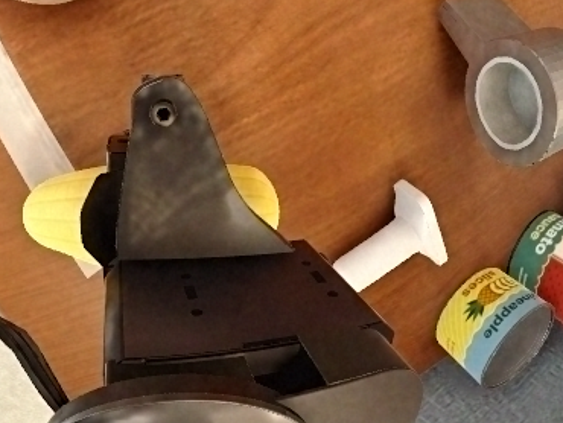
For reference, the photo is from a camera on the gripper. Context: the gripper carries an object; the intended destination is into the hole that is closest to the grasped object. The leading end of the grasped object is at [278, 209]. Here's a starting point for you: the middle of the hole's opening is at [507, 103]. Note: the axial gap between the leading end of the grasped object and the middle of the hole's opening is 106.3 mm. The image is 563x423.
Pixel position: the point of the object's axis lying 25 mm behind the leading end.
[202, 213]
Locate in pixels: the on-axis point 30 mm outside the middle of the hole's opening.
[459, 120]
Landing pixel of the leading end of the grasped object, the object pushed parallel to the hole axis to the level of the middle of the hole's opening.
[502, 131]
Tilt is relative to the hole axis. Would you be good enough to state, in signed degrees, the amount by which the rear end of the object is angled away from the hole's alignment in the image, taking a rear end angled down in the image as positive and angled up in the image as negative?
-12°
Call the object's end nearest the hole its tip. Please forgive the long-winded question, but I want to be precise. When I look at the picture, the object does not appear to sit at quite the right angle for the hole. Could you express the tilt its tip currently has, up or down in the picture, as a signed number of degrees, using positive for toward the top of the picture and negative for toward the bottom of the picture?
-12°
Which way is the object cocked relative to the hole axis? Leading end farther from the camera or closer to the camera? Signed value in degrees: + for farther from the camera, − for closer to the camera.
-11
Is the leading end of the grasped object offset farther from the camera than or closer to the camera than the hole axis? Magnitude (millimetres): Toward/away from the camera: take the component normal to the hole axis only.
8.2 mm farther
